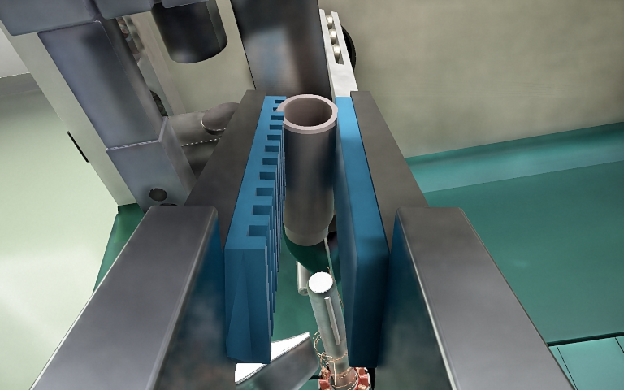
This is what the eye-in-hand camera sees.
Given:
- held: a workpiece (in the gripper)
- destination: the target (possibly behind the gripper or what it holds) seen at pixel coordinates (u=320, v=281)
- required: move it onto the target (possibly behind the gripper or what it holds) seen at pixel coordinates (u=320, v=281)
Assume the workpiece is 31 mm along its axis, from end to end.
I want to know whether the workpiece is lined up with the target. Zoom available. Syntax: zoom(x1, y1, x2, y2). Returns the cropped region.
zoom(150, 50, 420, 320)
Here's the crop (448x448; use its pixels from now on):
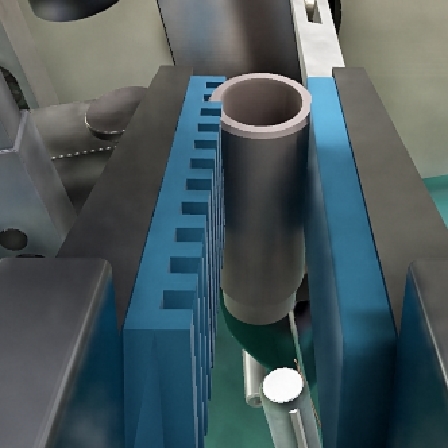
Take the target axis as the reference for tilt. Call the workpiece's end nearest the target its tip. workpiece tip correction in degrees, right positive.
9
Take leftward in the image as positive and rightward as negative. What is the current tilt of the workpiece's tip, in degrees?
9°
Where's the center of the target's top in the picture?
(282, 384)
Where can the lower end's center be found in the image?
(259, 296)
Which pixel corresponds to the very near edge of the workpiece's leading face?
(266, 325)
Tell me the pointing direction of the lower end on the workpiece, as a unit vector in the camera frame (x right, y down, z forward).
[-0.01, 0.70, 0.71]
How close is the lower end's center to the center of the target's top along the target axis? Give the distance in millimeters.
20.7 mm
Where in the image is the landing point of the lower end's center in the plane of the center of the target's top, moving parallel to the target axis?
(282, 386)
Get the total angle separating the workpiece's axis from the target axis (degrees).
10 degrees
